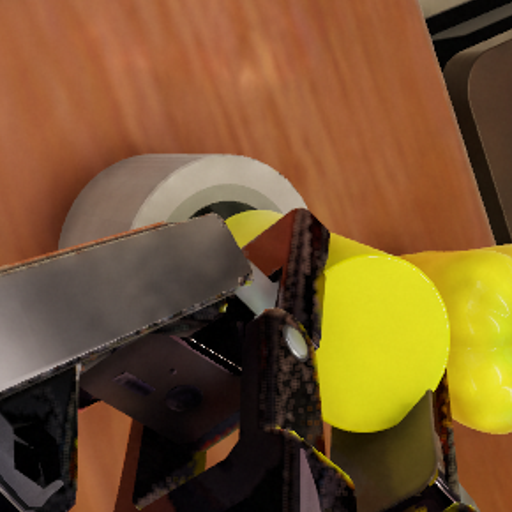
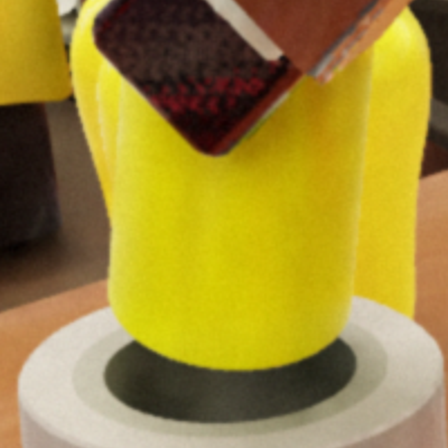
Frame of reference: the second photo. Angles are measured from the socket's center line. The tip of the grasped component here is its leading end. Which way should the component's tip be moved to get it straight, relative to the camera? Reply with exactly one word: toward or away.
toward
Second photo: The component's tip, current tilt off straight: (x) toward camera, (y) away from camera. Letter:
y
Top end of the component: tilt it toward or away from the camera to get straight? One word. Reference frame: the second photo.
away
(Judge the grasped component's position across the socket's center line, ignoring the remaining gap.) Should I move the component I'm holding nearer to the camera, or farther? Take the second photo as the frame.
I should move it nearer.
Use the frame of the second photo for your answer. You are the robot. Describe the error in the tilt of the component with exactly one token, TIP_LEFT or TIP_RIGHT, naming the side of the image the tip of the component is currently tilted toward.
TIP_LEFT
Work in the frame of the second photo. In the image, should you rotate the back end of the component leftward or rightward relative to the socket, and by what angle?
Leftward, 6°
